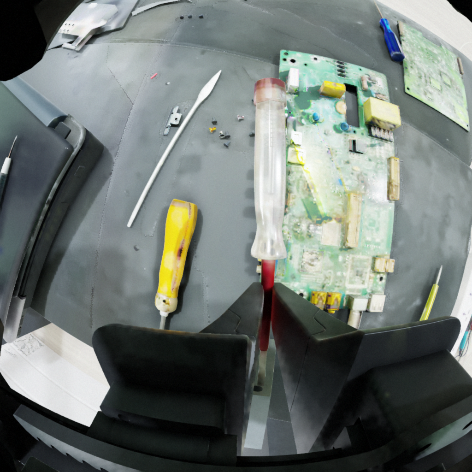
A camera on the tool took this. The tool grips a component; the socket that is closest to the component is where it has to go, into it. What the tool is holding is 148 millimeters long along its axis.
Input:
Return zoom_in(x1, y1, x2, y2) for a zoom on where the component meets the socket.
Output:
zoom_in(220, 300, 320, 400)
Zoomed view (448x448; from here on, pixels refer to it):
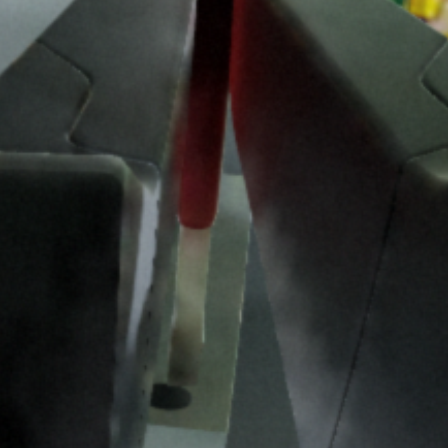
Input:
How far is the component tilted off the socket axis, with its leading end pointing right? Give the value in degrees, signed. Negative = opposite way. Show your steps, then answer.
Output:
Leading end at (182, 385)
30 mm back along its center line: (201, 158)
If it were straight, that would be at (207, 153)
The difference has a component of 5.9 px left
At about 9.77 px/mm, that's 5.9 / 9.77 = 0.6 mm
Its rear end leans asin(0.6 / 30) = 1° that way, so its leading end points right
Final answer: 1
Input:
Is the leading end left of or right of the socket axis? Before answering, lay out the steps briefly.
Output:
Leading end at (182, 385), socket at (165, 396)
Gap along the axis ≈ 1.8 mm
Pushed straight in, it lands at (180, 397)
Its miss has a component of 14.7 px right
Scale that way ≈ 8.85 px/mm
Offset = 14.7 / 8.85 = 1.7 mm
Final answer: right
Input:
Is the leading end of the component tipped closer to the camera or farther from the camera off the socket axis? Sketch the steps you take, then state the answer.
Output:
If it were straight, the component would be seen about 54° from end-on
It's seen about 52° from end-on
Its rear end leans 54 - 52 = 2° closer to the camera, so its leading end points farther from the camera
Final answer: farther
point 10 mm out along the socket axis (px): (173, 326)
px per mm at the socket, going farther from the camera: 5.0
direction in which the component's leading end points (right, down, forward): [-0.03, 1.00, 0.05]
